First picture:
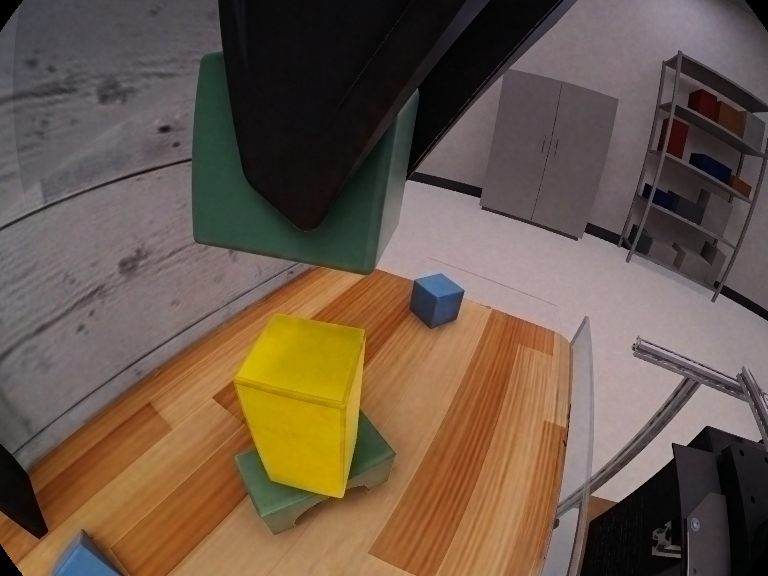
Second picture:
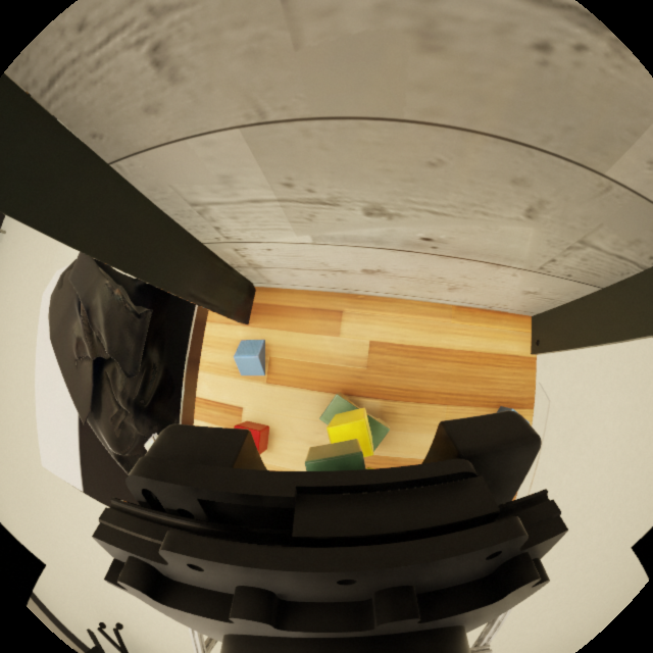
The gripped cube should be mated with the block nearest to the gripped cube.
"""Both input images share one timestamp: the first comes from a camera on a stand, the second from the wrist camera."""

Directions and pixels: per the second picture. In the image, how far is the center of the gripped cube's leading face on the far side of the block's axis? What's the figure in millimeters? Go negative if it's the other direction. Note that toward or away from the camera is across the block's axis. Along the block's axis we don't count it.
+6.8

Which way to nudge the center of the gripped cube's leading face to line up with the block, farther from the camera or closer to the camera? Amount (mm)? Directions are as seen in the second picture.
6.8 mm closer

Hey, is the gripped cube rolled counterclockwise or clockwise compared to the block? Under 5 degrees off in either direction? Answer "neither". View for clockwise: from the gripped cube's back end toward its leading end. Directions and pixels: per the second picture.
neither

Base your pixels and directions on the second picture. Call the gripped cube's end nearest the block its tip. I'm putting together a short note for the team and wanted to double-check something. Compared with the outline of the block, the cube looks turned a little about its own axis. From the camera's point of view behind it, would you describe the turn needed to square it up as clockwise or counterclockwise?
Counterclockwise

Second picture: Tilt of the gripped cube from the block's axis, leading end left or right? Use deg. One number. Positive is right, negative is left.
-6

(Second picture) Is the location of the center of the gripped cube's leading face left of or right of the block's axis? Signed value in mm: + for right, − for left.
-3.6

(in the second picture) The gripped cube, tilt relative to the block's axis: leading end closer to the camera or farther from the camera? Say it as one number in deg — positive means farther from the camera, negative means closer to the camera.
+2

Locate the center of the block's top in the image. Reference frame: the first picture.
[303, 352]

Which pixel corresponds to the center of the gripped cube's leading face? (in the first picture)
[308, 233]

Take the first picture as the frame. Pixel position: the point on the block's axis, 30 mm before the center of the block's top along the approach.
[298, 245]

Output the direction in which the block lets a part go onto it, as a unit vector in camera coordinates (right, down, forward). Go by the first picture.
[-0.11, 0.84, 0.53]

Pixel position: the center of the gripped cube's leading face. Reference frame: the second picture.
[337, 465]

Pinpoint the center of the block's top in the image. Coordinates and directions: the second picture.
[349, 441]

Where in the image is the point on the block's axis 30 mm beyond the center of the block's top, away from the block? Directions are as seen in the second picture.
[347, 453]

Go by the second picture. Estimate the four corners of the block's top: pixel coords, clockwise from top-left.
[325, 427], [365, 418], [373, 455], [335, 463]

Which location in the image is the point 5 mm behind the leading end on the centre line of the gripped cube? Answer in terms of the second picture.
[338, 467]

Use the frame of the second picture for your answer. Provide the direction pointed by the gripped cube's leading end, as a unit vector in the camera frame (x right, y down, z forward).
[0.02, 0.16, 0.99]

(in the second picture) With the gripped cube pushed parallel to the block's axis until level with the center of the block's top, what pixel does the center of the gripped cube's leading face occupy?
[342, 449]

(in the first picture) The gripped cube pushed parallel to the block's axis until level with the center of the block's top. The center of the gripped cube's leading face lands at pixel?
[312, 372]

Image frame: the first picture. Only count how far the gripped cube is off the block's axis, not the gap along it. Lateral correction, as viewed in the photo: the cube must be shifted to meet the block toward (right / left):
Left

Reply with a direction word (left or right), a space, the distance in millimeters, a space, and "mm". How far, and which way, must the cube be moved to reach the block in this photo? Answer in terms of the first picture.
left 1.9 mm

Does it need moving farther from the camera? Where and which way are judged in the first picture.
Yes.
